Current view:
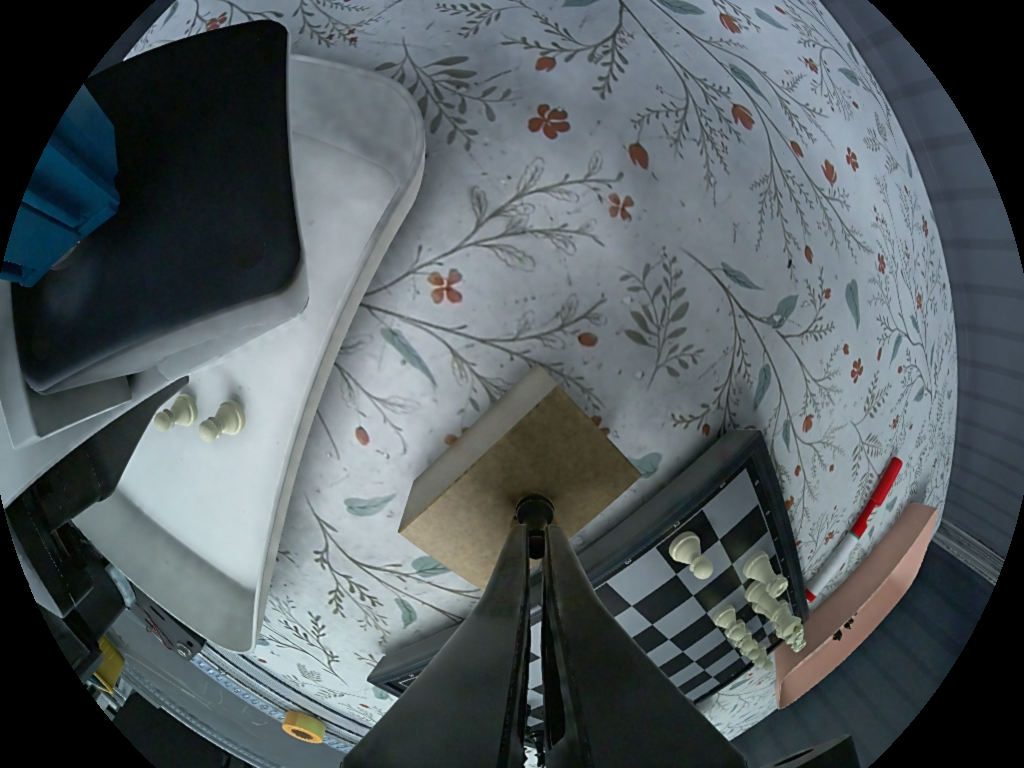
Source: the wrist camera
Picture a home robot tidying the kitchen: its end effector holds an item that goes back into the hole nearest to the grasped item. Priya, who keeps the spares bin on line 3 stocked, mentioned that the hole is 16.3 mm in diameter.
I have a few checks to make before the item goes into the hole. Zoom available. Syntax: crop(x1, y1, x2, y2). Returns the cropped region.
crop(460, 420, 610, 570)
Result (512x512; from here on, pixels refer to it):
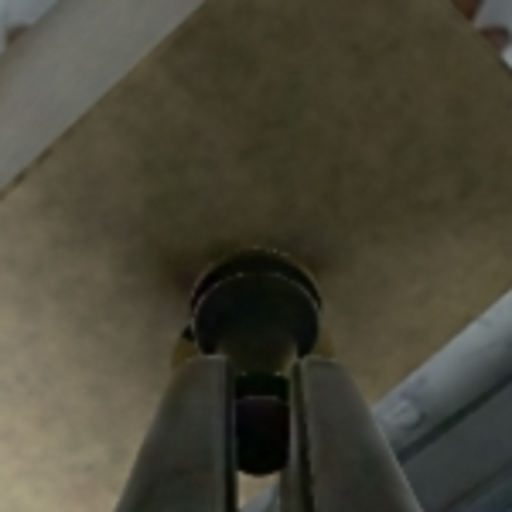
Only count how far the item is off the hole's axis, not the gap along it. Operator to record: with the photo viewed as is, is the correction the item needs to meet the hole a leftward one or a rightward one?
Leftward
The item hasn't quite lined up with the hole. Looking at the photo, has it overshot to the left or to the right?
It has overshot to the right.
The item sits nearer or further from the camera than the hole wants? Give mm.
Nearer, 7.7 mm.
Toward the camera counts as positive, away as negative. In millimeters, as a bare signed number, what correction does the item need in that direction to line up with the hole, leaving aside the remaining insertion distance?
-7.7
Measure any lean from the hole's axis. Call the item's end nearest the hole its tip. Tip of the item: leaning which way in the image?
Right
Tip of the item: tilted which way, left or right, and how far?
7.5° to the right
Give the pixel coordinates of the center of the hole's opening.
(253, 363)
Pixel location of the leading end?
(255, 301)
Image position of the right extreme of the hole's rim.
(334, 341)
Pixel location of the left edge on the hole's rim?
(172, 384)
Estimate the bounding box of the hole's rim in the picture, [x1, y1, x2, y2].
[169, 295, 335, 427]
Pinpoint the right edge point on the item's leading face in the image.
(319, 288)
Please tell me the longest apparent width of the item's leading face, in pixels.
130
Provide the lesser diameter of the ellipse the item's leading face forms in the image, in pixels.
108
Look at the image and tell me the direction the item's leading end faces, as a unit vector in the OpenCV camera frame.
[0.04, -0.22, 0.98]
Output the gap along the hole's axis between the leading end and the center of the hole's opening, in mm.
0.8
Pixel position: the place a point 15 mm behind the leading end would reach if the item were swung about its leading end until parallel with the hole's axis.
(283, 396)
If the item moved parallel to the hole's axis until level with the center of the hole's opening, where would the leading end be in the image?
(254, 297)
